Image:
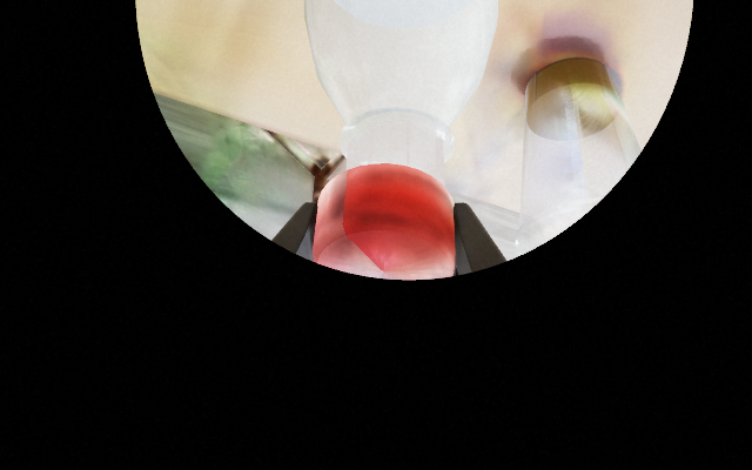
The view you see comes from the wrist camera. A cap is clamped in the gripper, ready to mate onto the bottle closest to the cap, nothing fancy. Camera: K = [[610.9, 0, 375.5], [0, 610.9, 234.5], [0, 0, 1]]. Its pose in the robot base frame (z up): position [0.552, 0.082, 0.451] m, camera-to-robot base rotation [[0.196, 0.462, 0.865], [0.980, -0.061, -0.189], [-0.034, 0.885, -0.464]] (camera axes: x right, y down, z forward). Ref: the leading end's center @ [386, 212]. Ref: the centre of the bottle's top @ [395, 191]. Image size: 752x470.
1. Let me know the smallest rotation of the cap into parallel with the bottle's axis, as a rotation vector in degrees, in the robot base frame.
[2, 10, 0]

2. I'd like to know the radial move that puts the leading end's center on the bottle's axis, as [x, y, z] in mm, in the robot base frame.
[13.7, -0.4, 0.0]

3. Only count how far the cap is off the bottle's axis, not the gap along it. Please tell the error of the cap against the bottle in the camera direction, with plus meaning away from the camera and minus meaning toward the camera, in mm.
-13.5 mm

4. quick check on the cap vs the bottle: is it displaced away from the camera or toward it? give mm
toward the camera, 13.5 mm

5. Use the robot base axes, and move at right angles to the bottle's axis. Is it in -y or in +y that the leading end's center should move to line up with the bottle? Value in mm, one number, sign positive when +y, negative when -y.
-0.4

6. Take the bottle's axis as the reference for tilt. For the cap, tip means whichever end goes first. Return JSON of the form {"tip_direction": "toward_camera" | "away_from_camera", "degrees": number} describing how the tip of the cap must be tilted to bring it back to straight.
{"tip_direction": "toward_camera", "degrees": 10}

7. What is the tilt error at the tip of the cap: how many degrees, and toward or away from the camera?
10° away from the camera

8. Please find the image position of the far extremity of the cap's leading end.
[385, 253]

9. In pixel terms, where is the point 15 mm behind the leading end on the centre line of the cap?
[384, 264]

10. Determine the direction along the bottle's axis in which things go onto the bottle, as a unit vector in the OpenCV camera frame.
[0.03, -0.88, 0.46]

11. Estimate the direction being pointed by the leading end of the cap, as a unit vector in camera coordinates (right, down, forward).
[0.03, -0.79, 0.61]

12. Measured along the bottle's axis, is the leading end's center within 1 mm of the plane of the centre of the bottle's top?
no

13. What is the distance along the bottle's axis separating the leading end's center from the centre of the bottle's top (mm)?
14.2 mm

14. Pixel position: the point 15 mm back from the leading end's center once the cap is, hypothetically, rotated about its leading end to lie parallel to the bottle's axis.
[384, 270]

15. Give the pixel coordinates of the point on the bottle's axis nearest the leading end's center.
[394, 238]

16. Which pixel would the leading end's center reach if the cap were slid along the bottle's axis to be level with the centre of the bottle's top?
[387, 162]
